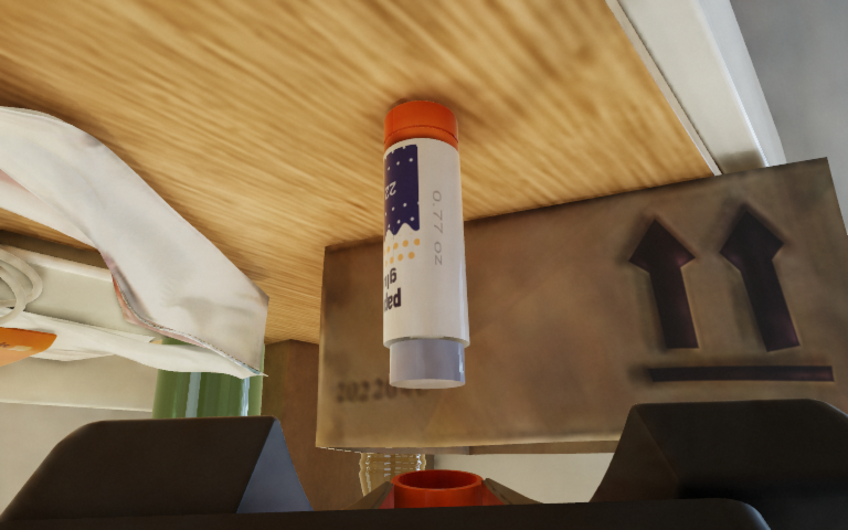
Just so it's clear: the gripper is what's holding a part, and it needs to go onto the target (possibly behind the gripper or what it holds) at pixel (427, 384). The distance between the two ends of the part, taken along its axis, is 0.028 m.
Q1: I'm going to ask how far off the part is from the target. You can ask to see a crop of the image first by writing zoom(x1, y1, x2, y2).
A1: zoom(330, 320, 540, 530)
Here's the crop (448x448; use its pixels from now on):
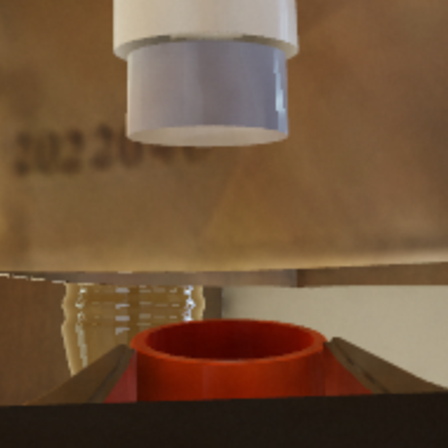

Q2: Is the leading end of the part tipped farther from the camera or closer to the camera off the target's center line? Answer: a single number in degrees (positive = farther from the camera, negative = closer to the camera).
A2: -10
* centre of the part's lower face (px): (229, 338)
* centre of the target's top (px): (207, 137)
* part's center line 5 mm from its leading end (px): (229, 377)
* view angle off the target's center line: 83°
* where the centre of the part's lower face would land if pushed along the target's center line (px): (226, 146)
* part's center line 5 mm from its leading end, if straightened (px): (229, 378)
